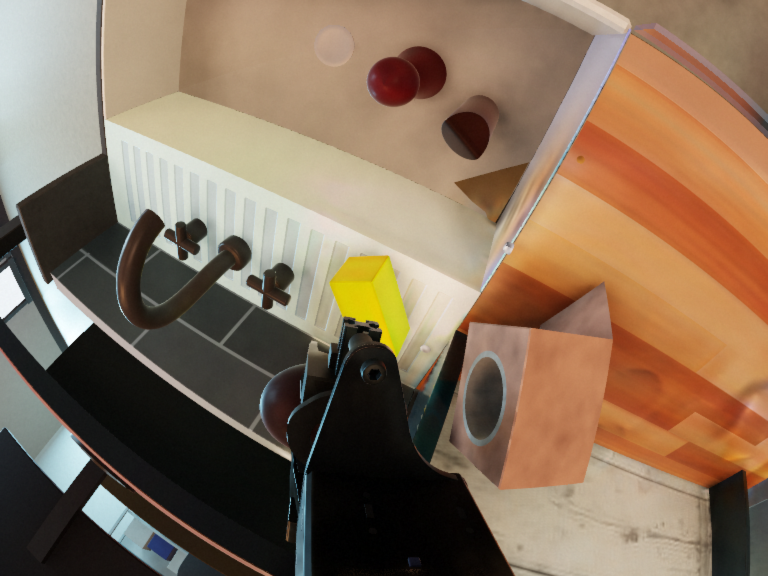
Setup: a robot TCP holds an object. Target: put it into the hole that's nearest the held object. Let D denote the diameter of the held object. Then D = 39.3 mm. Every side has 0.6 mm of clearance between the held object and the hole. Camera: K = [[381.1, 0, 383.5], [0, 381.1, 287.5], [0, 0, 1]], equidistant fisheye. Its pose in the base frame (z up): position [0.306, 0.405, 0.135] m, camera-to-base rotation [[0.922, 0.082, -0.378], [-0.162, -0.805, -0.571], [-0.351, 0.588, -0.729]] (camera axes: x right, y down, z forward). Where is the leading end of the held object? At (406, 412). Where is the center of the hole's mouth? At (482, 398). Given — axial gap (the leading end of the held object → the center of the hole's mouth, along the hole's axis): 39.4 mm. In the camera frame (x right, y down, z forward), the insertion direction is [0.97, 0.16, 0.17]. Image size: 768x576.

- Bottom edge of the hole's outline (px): (478, 439)
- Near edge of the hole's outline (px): (502, 398)
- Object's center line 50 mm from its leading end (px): (288, 406)
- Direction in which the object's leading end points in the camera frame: [0.98, 0.09, 0.18]
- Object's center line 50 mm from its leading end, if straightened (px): (289, 397)
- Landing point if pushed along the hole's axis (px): (488, 417)
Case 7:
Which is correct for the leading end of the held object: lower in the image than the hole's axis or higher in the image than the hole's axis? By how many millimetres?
Lower, 9.2 mm
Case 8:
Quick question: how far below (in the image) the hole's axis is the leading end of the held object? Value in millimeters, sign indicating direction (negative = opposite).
9.2
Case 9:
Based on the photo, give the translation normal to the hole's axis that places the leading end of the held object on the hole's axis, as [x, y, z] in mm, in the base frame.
[-4.9, -0.3, -11.1]
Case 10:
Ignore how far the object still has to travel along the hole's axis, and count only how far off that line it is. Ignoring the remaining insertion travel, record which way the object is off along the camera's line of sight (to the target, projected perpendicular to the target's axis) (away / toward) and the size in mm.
Toward, 7.9 mm
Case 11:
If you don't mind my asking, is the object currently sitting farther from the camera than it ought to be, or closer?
closer
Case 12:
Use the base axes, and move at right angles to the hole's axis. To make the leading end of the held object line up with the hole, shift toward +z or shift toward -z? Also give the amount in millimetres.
-z, 11.1 mm
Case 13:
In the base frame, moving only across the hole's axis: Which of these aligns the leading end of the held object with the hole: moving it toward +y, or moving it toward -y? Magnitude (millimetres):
-y, 0.3 mm
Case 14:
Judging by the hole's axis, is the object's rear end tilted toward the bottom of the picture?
Yes
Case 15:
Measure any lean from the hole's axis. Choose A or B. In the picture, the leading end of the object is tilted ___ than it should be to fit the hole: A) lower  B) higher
B
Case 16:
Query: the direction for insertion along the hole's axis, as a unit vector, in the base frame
[0.85, -0.38, -0.37]
